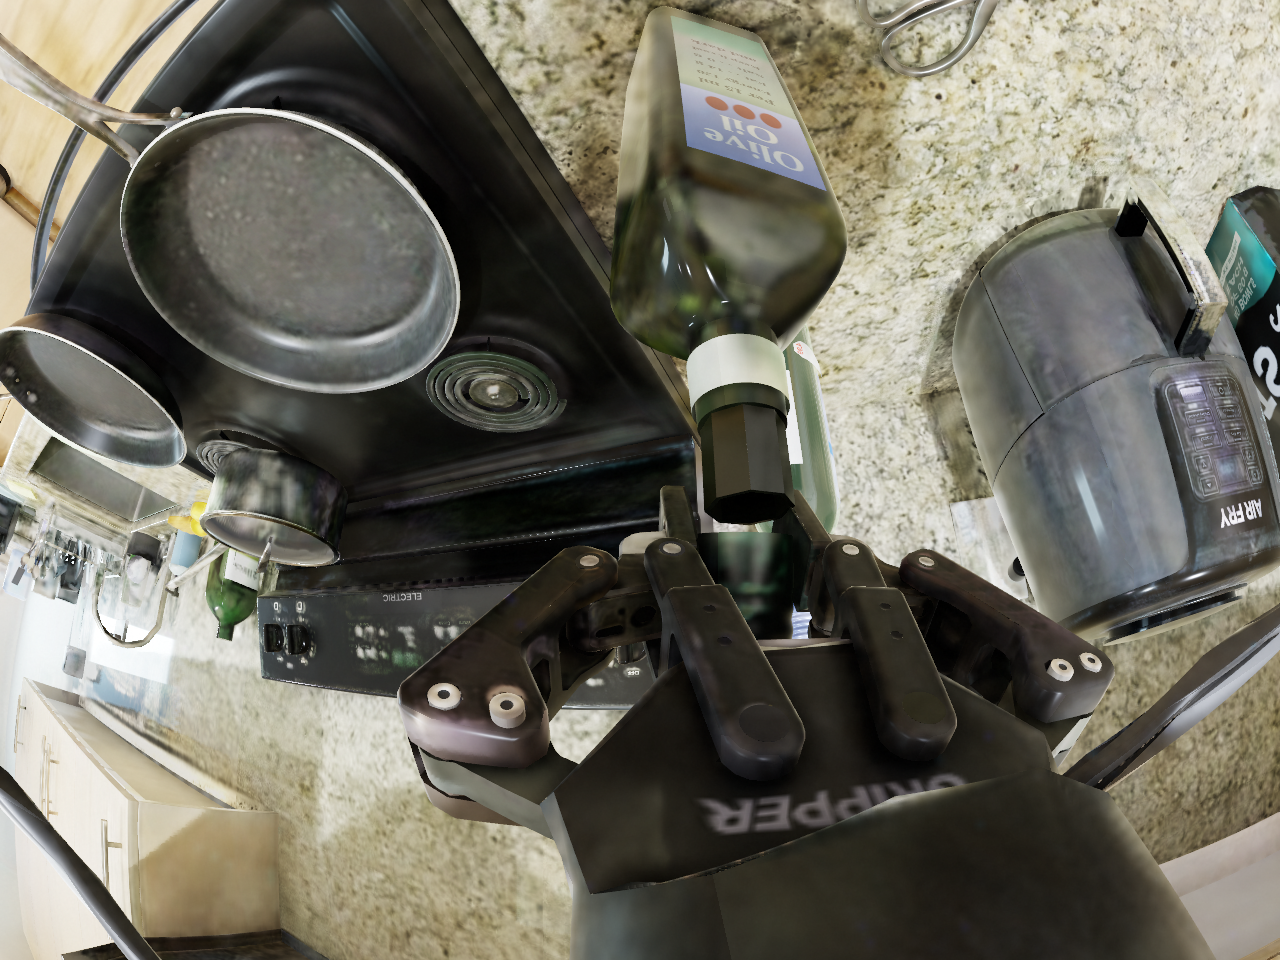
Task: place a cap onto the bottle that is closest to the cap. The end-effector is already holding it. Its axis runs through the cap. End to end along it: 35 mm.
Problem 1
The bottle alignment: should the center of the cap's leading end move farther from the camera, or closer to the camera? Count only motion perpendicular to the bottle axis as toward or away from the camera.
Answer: Closer

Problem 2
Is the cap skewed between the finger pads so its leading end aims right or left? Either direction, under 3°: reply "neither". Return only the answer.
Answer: neither

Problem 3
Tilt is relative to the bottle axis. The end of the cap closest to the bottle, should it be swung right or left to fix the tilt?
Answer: It should be swung left.

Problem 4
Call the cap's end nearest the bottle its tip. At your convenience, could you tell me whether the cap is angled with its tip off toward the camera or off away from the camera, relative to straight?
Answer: Toward

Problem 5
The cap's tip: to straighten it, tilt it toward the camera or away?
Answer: Away, by 14°.

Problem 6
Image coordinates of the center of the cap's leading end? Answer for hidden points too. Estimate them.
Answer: (738, 537)

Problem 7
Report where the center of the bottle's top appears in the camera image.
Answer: (749, 508)

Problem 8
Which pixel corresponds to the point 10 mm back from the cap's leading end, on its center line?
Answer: (738, 573)

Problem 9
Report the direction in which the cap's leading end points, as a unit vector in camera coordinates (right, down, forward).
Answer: [0.03, -0.98, 0.20]

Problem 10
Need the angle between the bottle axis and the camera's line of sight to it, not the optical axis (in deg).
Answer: 67

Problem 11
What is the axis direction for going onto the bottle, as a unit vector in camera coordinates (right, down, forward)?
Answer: [0.01, -0.90, 0.44]

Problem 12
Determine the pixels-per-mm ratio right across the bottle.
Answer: 3.6

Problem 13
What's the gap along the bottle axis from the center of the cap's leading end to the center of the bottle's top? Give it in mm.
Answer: 7 mm

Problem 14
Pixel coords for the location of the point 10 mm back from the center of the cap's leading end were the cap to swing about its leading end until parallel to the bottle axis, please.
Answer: (740, 571)

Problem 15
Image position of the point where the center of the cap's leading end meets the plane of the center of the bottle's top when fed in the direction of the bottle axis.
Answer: (737, 514)

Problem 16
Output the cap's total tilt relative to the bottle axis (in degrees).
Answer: 15
